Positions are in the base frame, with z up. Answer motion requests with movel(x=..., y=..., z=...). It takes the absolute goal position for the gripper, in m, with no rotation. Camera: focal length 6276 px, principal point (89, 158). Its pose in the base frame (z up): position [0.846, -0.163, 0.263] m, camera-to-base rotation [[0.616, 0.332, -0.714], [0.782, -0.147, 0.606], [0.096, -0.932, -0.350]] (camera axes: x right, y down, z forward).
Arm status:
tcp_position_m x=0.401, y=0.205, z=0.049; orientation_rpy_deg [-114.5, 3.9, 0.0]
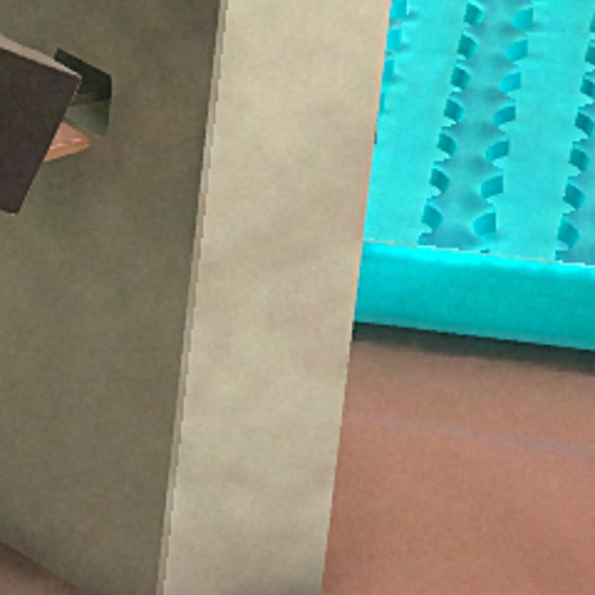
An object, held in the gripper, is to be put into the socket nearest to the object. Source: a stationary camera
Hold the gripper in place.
movel(x=0.401, y=0.205, z=0.049)
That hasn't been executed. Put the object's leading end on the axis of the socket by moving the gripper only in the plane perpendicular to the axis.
movel(x=0.399, y=0.205, z=0.053)
